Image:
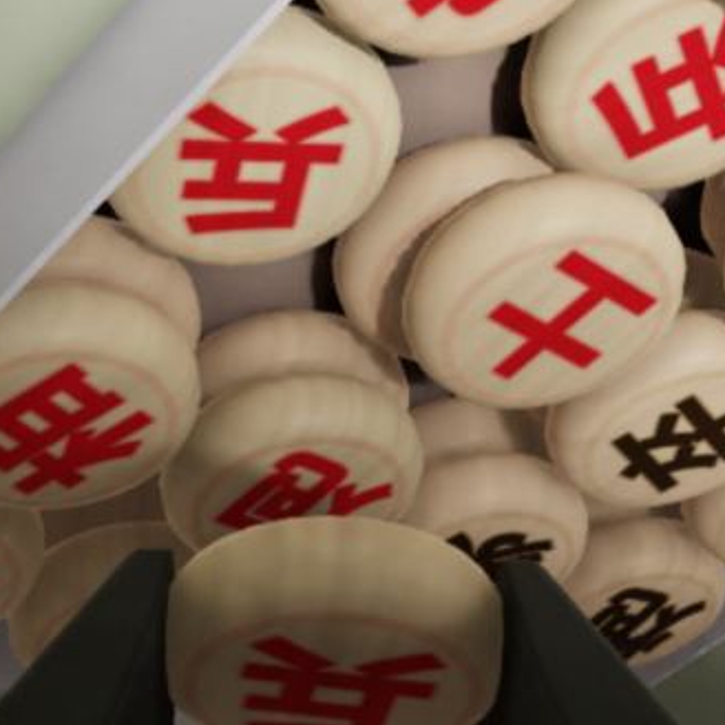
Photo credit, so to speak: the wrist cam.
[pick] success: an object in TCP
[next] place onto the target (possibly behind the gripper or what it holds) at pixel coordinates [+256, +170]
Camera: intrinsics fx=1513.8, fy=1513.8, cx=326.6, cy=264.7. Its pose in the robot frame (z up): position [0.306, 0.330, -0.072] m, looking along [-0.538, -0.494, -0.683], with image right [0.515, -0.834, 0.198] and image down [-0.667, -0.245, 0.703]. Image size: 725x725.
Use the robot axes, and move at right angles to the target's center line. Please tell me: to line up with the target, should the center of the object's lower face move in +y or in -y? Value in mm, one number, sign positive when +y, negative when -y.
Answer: 7
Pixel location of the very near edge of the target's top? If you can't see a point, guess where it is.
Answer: (229, 57)
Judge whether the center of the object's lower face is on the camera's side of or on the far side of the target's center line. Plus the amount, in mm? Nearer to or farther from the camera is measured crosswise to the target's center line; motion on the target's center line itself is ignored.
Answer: far side, 14 mm
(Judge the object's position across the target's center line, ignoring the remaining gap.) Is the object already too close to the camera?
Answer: No
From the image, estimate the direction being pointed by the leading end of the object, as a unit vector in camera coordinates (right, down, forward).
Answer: [0.02, -0.72, 0.70]
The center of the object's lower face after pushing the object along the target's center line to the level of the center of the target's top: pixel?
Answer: (260, 285)
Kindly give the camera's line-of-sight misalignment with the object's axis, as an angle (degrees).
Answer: 58 deg
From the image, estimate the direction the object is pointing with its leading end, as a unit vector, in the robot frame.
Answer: [0.11, -0.18, -0.98]
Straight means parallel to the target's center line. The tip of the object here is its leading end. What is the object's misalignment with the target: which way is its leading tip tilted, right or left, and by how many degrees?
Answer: Right, 12 degrees
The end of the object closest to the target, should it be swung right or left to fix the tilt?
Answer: It should be swung left.
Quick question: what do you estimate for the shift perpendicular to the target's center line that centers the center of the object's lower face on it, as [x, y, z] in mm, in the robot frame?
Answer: [12.1, 7.4, 0.0]
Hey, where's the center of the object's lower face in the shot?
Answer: (333, 598)
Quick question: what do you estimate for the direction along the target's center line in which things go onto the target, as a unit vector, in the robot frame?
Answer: [0.00, 0.00, -1.00]
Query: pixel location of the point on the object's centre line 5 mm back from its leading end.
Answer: (332, 656)
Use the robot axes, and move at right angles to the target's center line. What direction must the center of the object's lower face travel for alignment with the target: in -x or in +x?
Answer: +x
